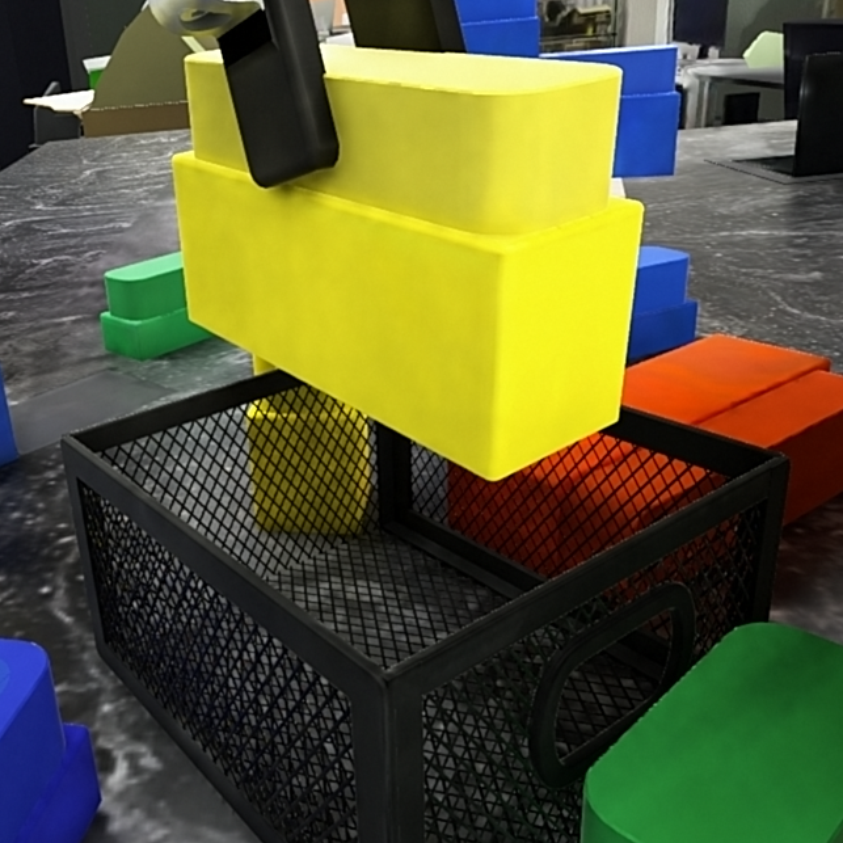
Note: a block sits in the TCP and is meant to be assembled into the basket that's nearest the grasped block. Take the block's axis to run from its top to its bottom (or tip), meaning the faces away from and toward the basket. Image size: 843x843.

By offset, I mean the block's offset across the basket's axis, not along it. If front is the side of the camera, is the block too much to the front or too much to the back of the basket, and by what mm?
Too much to the back, 5 mm.
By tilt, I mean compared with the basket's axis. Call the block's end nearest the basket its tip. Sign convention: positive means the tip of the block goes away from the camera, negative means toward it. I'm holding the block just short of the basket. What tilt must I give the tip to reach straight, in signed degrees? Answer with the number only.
-5
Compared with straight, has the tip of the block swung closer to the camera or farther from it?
farther
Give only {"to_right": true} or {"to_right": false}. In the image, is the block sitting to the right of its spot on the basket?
{"to_right": false}
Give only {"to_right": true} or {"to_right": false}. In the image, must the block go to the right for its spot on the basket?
{"to_right": true}
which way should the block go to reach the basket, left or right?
right
